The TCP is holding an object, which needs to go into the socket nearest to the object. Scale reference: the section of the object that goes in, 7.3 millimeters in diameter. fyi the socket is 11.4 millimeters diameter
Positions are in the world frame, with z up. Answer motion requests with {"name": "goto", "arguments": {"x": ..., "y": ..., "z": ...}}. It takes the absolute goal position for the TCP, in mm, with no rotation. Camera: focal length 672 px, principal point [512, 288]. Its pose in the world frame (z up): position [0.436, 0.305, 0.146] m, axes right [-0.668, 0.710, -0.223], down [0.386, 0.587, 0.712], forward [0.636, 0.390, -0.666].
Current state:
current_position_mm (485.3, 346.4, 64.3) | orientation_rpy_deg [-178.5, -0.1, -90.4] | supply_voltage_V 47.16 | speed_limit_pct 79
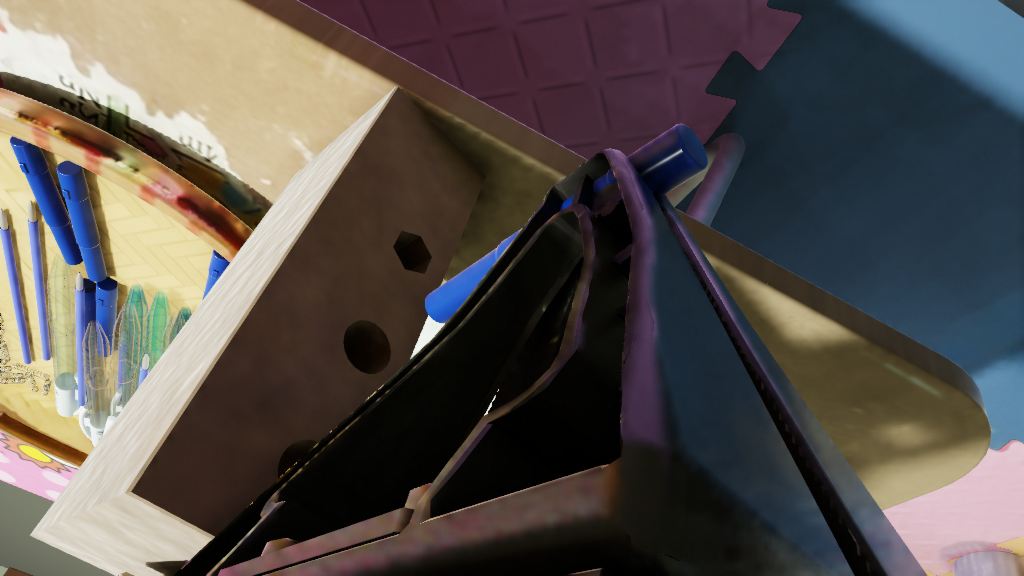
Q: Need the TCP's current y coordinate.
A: 346.4
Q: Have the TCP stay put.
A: {"name": "goto", "arguments": {"x": 485.3, "y": 346.4, "z": 64.3}}
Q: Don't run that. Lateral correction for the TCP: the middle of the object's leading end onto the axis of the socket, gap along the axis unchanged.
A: {"name": "goto", "arguments": {"x": 485.3, "y": 346.0, "z": 65.9}}
